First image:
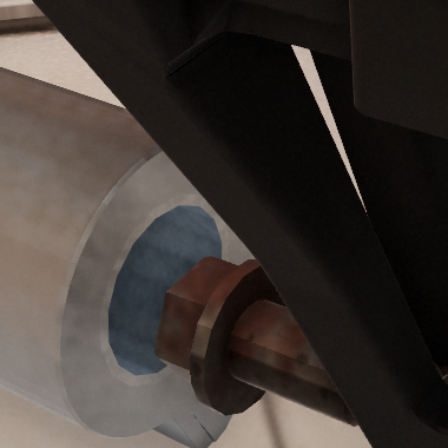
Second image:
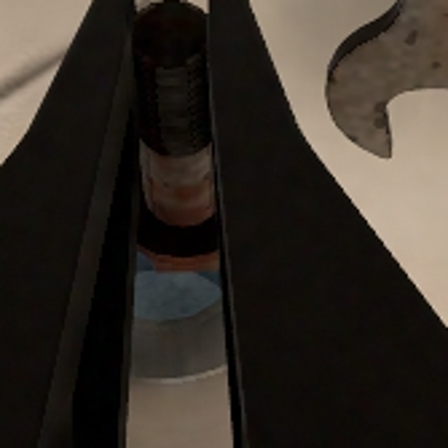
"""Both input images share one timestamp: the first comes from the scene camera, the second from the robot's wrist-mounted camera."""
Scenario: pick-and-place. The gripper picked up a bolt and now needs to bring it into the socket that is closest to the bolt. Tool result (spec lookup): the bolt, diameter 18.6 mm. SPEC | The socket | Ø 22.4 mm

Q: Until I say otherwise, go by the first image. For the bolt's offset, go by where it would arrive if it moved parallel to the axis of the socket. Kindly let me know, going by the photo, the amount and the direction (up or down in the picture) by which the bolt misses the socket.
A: Down, 1.8 mm
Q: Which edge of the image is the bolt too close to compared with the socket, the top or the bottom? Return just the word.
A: bottom
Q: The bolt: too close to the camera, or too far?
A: Too close
